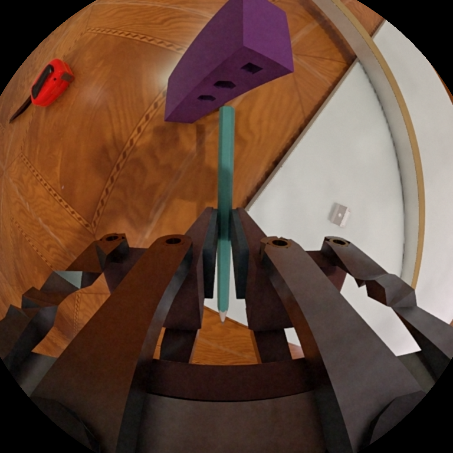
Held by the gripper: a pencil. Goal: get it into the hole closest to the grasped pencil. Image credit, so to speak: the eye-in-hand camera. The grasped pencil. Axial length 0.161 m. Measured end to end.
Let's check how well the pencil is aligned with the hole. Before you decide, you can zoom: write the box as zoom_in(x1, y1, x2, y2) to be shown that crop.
zoom_in(170, 60, 270, 160)
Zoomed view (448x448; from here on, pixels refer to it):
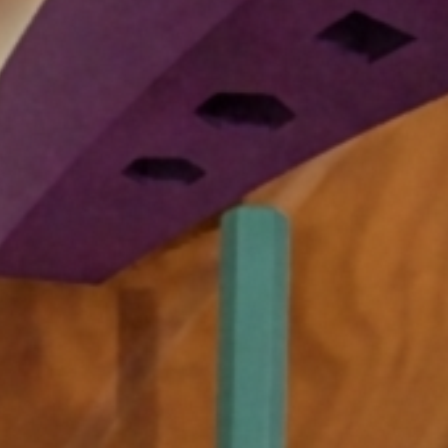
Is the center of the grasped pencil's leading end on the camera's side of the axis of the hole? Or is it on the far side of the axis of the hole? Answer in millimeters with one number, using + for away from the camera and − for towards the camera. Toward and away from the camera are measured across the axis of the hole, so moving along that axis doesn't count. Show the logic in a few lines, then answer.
Leading end at x=255, y=214, hole at x=244, y=113
Gap along the axis ≈ 14.7 mm
Pushed straight in, it lands at x=259, y=119
Its miss has a component of 5.7 px away from the camera
Scale that way ≈ 3.28 px/mm
Offset = 5.7 / 3.28 = 1.7 mm
So: 1.7
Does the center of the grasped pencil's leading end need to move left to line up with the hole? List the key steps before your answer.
Leading end at x=255, y=214, hole at x=244, y=113
Gap along the axis ≈ 14.7 mm
Pushed straight in, it lands at x=259, y=119
Its miss has a component of 14.5 px right
Scale that way ≈ 7.68 px/mm
Offset = 14.5 / 7.68 = 1.9 mm
So: Yes
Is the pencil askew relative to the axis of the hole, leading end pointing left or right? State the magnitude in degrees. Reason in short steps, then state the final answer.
Leading end at x=255, y=214
20 mm back along its center line: x=252, y=359
If it were straight, that would be at x=250, y=358
The difference has a component of 1.7 px right
At about 7.92 px/mm, that's 1.7 / 7.92 = 0.2 mm
Its back end leans asin(0.2 / 20) = 1° that way, so its leading end points left
So: Left, 1°
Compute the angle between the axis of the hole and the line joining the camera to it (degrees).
62°
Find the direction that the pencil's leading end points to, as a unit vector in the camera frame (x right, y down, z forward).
[0.02, -0.95, -0.32]
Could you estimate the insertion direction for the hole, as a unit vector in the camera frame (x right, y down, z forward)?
[0.03, -0.96, -0.29]
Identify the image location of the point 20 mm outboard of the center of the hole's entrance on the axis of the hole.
x=239, y=246
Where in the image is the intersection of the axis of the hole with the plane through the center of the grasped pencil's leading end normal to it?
x=240, y=209
